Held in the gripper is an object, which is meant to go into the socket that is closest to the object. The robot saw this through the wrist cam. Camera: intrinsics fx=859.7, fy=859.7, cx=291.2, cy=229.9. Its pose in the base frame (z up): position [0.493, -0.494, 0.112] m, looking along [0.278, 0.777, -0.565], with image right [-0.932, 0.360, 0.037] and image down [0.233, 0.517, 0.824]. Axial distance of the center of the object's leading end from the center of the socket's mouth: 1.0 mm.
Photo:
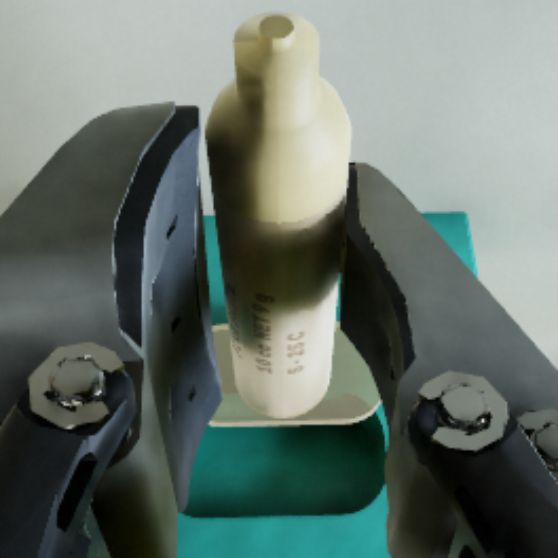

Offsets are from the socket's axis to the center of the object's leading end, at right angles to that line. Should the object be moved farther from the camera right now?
No
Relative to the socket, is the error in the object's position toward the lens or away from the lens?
Away from the lens
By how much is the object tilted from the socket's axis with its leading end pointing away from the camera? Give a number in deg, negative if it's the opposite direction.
0
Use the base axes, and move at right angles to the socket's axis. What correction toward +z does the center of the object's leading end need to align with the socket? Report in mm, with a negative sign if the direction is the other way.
15
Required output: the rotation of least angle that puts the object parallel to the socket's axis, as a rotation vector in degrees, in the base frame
[0, 0, 0]
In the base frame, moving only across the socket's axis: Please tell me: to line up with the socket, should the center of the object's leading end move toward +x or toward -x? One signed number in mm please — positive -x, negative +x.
-2
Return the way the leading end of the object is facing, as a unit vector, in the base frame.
[0.36, 0.93, 0.00]
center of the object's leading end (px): [282, 375]
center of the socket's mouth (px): [271, 452]
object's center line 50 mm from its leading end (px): [279, 226]
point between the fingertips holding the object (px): [278, 171]
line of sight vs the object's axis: 25°
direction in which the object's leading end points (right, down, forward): [0.00, 0.57, 0.82]
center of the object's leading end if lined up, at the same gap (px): [271, 450]
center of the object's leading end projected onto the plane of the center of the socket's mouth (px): [282, 377]
